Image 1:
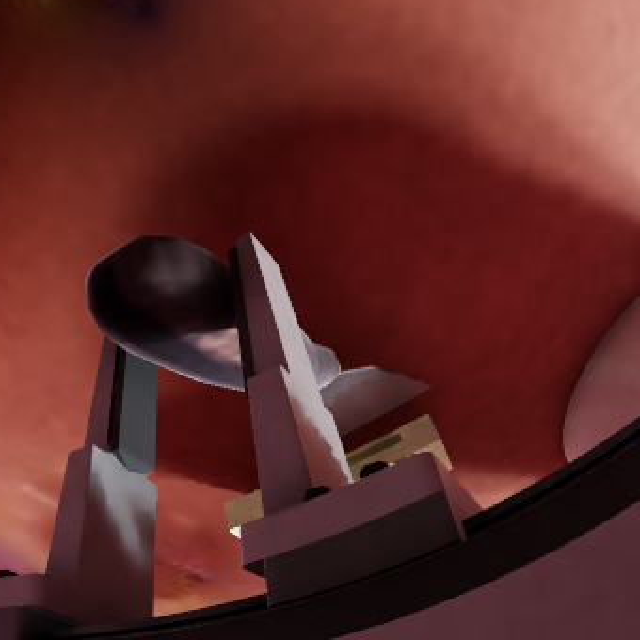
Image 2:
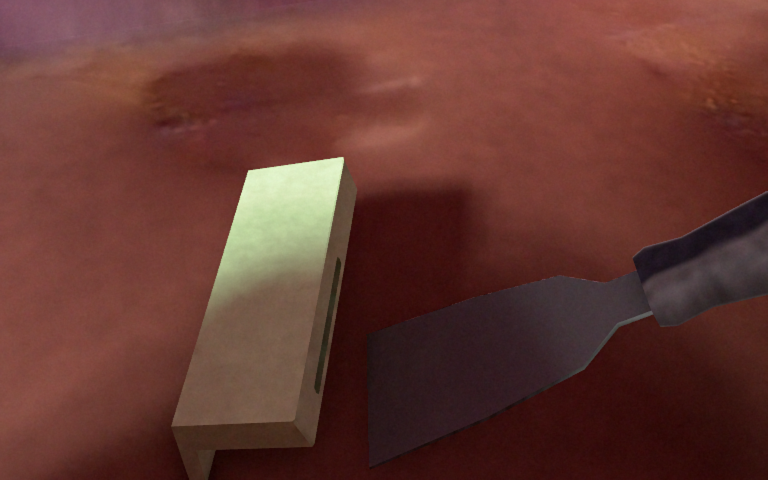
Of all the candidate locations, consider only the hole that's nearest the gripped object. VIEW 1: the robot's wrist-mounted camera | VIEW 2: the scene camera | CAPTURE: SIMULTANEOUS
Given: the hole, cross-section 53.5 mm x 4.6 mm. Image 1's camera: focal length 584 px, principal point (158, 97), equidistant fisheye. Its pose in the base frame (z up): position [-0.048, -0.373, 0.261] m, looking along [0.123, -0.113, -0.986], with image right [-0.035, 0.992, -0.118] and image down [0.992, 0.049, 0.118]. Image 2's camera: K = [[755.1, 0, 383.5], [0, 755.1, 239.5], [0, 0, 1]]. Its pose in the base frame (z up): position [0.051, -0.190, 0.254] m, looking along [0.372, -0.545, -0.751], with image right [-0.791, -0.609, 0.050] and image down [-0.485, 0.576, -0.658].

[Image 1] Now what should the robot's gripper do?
Tilt the gripped object's rear end 7.5 deg to the right and 16.7 deg toward the top of the picture, pivoting on its leading end. Move the gripped object 23.3 mm to the left and 10.9 mm toward the bottom of the picture. Then slide it straight in.

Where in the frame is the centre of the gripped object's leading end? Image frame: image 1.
(384, 412)

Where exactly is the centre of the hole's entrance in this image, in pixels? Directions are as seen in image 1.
(351, 460)

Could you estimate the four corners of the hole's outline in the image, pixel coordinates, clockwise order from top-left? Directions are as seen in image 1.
(299, 479), (400, 432), (404, 440), (301, 486)

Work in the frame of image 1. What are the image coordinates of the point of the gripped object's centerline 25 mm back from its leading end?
(368, 405)

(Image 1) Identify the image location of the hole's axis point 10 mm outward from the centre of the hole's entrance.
(345, 453)

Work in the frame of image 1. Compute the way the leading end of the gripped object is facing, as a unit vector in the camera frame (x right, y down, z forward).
[0.59, 0.57, 0.58]

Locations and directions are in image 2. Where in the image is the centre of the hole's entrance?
(328, 321)

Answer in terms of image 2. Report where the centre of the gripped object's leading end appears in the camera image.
(368, 396)

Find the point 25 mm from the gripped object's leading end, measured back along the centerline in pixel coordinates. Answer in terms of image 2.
(436, 370)

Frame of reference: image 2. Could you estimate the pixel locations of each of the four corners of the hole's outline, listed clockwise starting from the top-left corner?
(337, 254), (341, 262), (318, 396), (313, 389)

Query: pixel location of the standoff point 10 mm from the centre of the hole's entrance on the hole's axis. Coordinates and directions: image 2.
(356, 319)

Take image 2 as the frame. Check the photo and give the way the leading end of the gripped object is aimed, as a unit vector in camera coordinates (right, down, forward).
[-0.85, 0.39, 0.36]

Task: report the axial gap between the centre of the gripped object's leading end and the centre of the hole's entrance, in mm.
14.1

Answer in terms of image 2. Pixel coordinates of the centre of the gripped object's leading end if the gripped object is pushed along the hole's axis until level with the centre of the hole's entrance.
(326, 399)

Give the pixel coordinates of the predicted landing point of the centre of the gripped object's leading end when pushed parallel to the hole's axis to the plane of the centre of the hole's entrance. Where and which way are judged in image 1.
(391, 424)
